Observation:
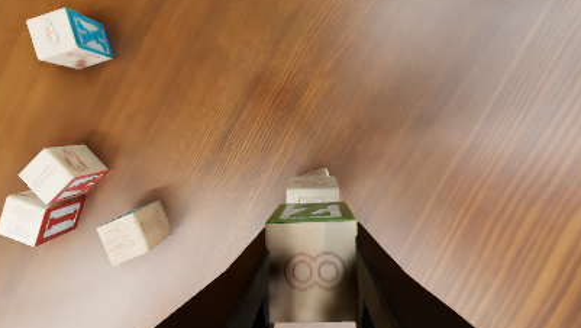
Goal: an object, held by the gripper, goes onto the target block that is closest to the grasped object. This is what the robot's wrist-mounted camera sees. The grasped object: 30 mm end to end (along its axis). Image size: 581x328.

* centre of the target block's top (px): (313, 214)
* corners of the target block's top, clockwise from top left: (285, 188), (340, 187), (341, 240), (286, 240)
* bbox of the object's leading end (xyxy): [279, 201, 350, 273]
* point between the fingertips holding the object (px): (313, 236)
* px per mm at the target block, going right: 1.8
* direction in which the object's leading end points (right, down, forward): [0.05, 0.12, 0.99]
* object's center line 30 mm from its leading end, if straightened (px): (314, 284)
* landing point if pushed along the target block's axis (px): (314, 214)
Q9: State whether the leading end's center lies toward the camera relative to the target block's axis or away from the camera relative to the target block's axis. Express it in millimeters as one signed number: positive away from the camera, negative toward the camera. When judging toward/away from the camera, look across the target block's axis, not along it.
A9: 0
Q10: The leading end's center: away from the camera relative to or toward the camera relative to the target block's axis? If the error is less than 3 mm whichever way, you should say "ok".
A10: ok
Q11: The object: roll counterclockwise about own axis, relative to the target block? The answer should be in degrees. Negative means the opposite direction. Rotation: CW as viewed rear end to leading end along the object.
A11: 2
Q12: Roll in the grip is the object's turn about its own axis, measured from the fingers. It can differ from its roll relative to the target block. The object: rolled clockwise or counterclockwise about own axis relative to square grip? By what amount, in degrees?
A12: counterclockwise, 2°
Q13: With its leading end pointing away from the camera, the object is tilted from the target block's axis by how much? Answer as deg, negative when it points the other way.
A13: 8
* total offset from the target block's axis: 0 mm
